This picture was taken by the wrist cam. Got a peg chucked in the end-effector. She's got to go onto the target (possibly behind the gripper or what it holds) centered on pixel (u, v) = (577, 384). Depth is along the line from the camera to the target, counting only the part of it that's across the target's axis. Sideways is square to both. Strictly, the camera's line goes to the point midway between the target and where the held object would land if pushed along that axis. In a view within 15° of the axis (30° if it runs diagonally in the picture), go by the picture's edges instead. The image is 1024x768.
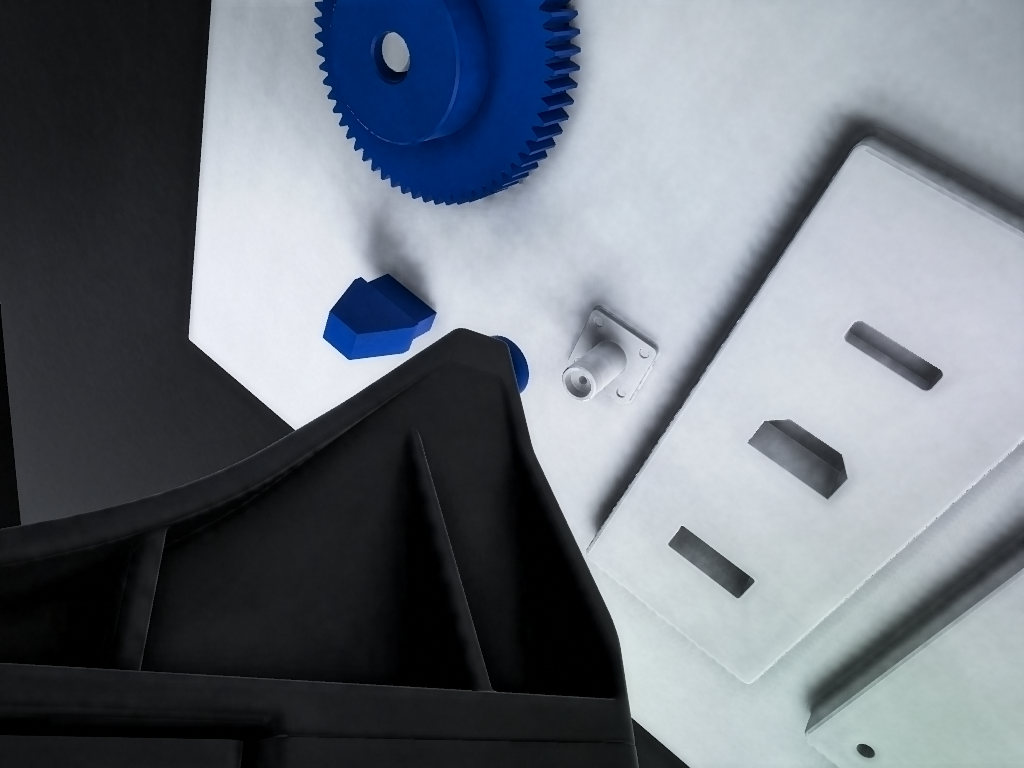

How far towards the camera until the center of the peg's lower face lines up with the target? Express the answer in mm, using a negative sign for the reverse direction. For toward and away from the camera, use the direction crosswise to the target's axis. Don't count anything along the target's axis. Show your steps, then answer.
Leading end at [503, 365], target at [577, 384]
Gap along the axis ≈ 5.0 mm
Pushed straight on, it lands at [516, 357]
Its miss has a component of 33.3 px farther from the camera
Scale that way ≈ 3.51 px/mm
Offset = 33.3 / 3.51 = 9.5 mm
Answer: 9.5
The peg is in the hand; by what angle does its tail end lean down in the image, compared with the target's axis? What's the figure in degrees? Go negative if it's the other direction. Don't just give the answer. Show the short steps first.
Leading end at [503, 365]
10 mm back along its center line: [474, 381]
If it were straight, that would be at [476, 384]
The difference has a component of 3.2 px up in the image
At about 4.81 px/mm, that's 3.2 / 4.81 = 0.7 mm
Its tail end leans asin(0.7 / 10) = 4° that way, so its leading end points down in the image
Answer: -4
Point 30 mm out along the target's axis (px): [498, 449]
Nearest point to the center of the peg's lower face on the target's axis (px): [566, 393]
